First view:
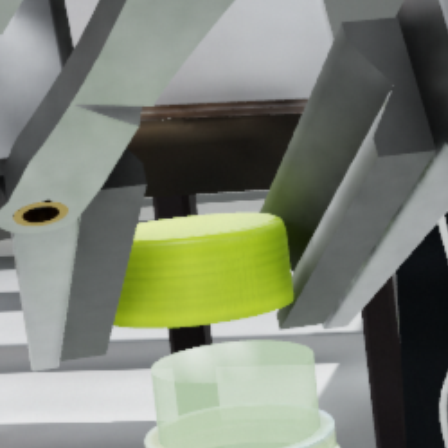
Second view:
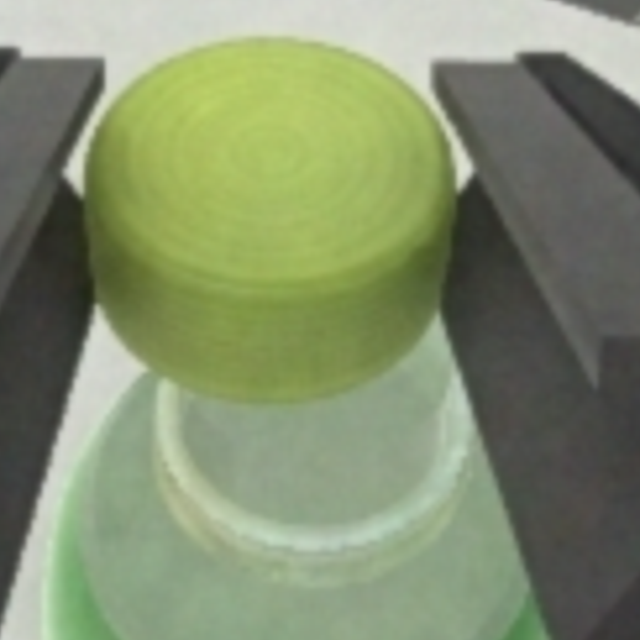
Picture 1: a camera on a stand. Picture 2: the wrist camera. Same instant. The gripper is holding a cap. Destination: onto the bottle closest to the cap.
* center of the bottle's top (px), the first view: (232, 360)
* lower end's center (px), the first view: (197, 307)
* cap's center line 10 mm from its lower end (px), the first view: (190, 244)
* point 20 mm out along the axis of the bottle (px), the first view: (218, 234)
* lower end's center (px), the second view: (269, 257)
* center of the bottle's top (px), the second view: (315, 336)
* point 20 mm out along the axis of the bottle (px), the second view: (322, 189)
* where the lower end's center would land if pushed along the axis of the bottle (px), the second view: (269, 317)
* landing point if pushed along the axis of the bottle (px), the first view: (203, 361)
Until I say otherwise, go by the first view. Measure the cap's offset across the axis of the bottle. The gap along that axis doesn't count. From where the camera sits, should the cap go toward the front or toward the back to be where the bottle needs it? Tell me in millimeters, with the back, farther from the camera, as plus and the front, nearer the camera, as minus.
-1 mm
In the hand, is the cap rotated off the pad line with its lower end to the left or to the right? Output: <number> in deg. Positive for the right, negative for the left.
0.5
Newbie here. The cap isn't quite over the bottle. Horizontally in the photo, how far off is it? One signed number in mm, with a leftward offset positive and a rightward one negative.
+5 mm
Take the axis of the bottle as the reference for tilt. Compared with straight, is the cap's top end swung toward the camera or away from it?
The top end is swung away from the camera.
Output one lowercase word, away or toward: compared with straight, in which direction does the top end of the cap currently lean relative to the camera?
away
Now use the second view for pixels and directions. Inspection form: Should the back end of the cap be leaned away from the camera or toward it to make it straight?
The back end should be leaned 1.6° toward the camera.
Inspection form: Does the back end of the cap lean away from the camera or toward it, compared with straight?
The back end leans 1.6° away from the camera.
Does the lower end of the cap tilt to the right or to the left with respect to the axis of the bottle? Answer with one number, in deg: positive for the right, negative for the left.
-0.3
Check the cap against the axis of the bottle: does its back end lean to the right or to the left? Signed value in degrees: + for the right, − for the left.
0.3
